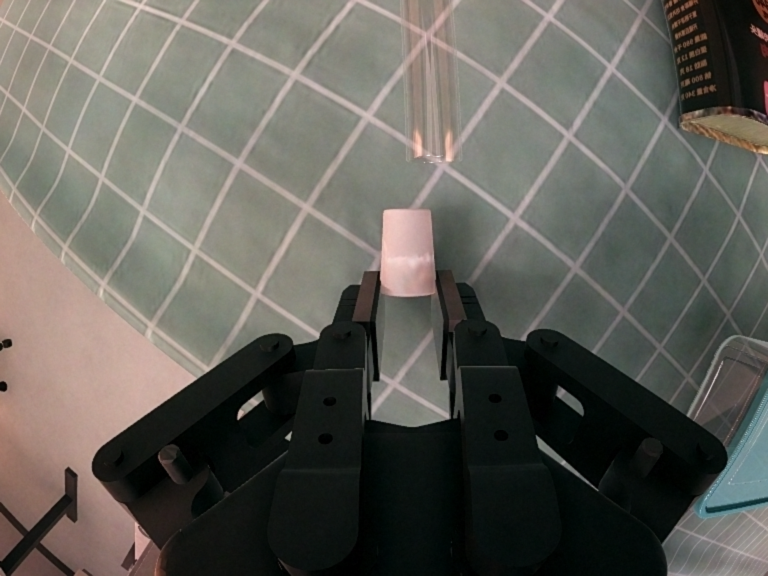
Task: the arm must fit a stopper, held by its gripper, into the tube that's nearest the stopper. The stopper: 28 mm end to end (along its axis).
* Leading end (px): (407, 209)
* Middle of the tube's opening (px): (434, 160)
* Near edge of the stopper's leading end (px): (406, 208)
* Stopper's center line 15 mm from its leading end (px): (407, 253)
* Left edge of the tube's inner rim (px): (408, 161)
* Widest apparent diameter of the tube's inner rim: 51 px
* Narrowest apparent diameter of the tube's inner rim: 6 px
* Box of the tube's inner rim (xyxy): [408, 157, 459, 163]
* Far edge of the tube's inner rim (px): (433, 163)
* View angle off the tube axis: 83.7 deg
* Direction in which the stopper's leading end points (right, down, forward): [-0.02, -0.99, -0.17]
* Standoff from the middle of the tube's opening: 17.3 mm
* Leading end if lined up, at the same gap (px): (435, 208)
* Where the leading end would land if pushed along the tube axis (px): (405, 158)
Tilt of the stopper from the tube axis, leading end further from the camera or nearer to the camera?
Further
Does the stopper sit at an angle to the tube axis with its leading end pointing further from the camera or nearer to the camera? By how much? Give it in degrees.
3.9 deg further
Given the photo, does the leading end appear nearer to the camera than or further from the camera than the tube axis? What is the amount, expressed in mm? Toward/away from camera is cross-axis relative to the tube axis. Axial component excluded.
Can't tell exactly from this view: probably between 11.0 mm nearer and 2.0 mm further. A closer look or another angle would help.
